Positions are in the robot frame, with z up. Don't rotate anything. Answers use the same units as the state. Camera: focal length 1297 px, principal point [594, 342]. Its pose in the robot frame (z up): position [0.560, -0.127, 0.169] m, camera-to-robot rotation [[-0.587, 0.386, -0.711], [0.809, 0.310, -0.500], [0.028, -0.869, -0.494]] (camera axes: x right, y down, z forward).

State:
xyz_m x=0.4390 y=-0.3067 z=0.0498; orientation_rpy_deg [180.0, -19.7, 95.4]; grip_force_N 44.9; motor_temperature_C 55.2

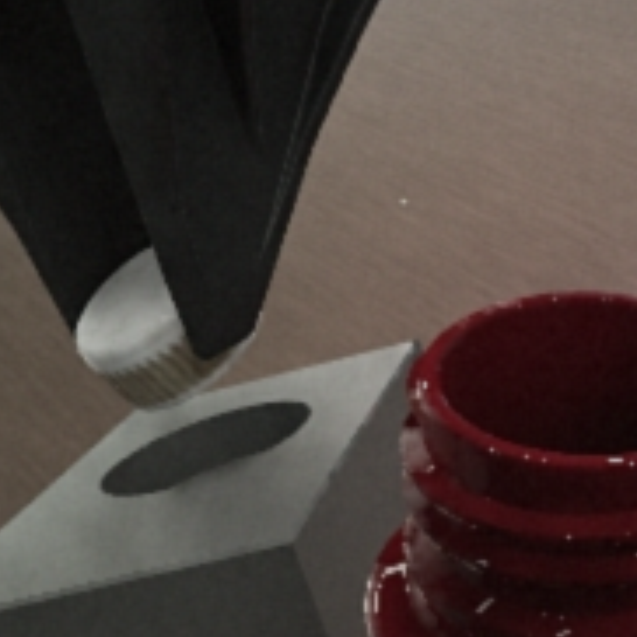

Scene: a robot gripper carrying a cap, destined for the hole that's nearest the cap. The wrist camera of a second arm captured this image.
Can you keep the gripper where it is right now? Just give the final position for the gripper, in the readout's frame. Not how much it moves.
x=0.4390 y=-0.3067 z=0.0498
